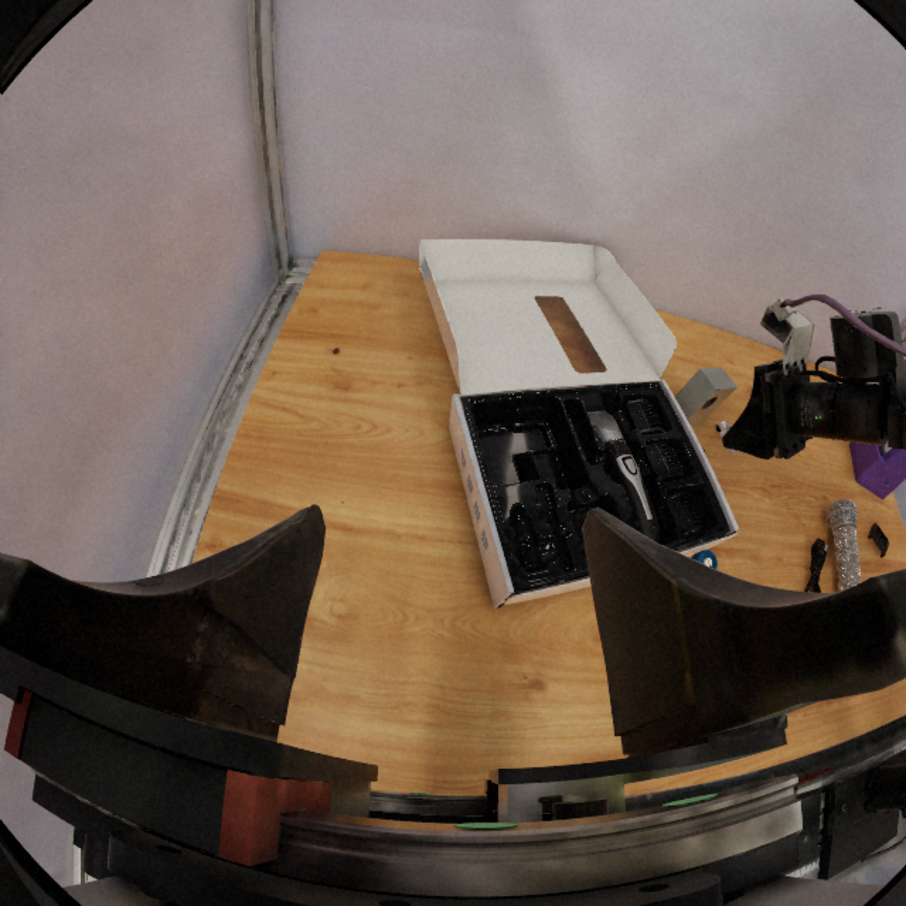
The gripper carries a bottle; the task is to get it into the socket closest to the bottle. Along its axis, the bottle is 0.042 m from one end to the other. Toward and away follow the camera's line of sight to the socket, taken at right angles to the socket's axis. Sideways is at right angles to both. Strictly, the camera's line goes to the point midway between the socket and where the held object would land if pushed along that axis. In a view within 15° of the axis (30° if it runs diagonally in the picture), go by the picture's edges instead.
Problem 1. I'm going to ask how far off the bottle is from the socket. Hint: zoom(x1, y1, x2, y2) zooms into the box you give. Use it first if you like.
zoom(640, 330, 790, 480)
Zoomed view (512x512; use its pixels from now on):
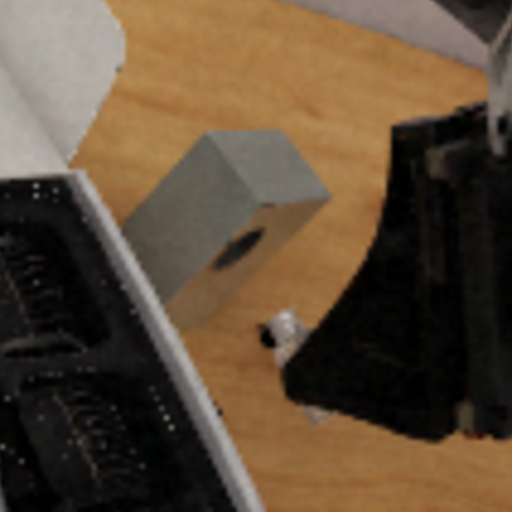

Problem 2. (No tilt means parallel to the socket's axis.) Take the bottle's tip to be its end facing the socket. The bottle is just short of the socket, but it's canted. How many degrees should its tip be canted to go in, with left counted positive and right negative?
+5°

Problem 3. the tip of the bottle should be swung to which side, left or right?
left

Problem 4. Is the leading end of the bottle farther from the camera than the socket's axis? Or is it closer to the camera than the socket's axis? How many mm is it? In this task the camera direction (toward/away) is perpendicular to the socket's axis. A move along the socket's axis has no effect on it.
Hard to tell from this view: somewhere between 27.0 mm closer and 2.0 mm farther. I'd look again from closer, or from another side.

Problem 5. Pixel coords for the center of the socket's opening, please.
x=238, y=250

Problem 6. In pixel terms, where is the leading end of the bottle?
x=279, y=314

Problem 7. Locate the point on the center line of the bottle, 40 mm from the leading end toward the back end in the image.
x=333, y=410

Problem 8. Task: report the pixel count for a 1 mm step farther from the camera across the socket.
0.7

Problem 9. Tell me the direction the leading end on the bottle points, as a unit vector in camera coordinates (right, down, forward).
[-0.37, -0.86, 0.34]

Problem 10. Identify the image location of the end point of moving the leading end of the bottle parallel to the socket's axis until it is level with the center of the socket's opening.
x=230, y=246

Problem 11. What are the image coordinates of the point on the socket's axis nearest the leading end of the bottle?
x=285, y=317
